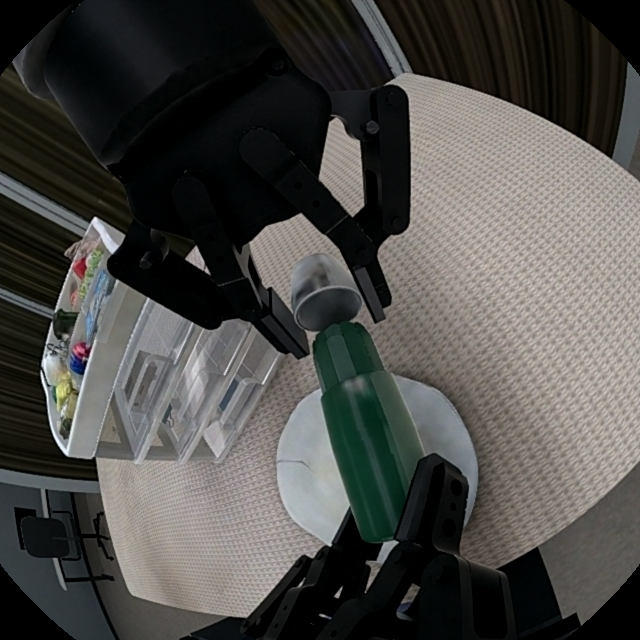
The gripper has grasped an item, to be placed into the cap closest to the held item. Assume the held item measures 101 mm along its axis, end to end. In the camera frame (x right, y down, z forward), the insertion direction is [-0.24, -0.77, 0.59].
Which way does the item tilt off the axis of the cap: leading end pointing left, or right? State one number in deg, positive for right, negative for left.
0

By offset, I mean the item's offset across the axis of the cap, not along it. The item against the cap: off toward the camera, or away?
away

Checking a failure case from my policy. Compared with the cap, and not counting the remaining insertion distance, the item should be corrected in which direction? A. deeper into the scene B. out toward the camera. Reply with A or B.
B

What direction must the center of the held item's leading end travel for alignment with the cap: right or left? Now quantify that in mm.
Left, 0.4 mm

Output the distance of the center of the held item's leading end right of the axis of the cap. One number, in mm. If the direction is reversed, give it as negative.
0.4

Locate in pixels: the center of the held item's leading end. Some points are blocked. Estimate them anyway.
[339, 337]

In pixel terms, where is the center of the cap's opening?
[329, 311]

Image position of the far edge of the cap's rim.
[335, 328]

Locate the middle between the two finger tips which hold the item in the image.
[405, 489]

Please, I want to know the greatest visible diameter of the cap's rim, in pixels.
64 px

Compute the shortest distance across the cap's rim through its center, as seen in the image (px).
39 px

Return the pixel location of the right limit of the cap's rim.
[359, 301]

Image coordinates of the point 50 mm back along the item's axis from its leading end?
[369, 425]

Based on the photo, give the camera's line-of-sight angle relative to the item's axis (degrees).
59 degrees

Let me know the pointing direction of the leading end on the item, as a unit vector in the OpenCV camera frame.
[-0.25, -0.77, 0.58]

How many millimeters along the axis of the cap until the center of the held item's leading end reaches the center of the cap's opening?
12.9 mm

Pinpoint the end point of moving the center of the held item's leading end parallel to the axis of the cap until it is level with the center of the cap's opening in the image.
[332, 319]
